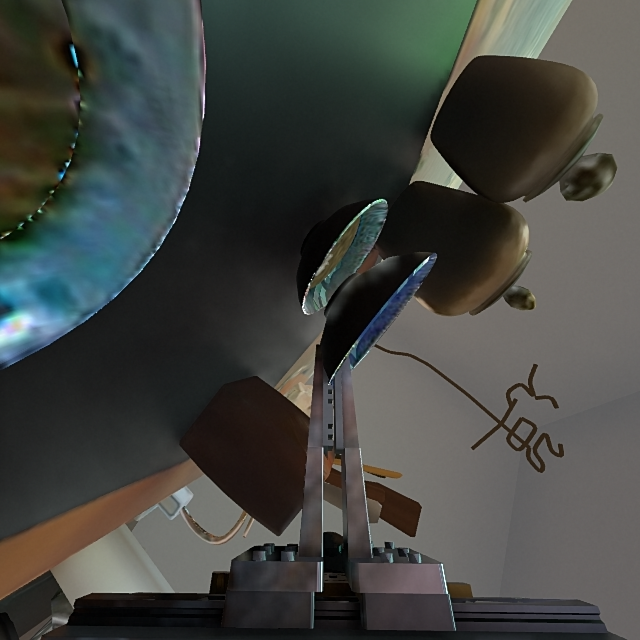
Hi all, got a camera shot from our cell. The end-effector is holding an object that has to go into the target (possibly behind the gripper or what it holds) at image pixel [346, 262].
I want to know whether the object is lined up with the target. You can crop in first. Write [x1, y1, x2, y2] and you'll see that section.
[110, 110, 430, 430]
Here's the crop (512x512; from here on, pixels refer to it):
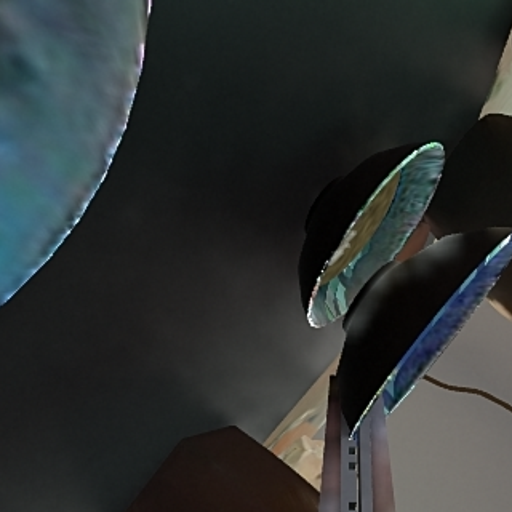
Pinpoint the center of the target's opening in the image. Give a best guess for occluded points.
(378, 244)
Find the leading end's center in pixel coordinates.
(370, 296)
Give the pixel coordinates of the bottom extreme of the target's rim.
(320, 324)
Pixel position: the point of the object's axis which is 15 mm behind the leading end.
(406, 323)
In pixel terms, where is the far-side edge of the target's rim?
(392, 259)
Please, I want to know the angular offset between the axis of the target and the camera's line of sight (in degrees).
76°
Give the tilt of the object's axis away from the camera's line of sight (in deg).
75°
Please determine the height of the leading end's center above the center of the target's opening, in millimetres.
16.3 mm
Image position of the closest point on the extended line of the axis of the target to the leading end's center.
(410, 267)
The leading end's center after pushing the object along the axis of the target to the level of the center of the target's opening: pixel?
(333, 268)
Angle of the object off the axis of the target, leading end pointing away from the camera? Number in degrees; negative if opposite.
4
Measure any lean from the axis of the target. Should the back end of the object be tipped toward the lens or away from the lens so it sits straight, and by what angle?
Away from the lens, 4°
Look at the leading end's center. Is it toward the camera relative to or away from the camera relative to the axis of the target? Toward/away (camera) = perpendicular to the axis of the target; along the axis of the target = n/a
Toward
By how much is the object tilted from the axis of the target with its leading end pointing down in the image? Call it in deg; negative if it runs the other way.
0
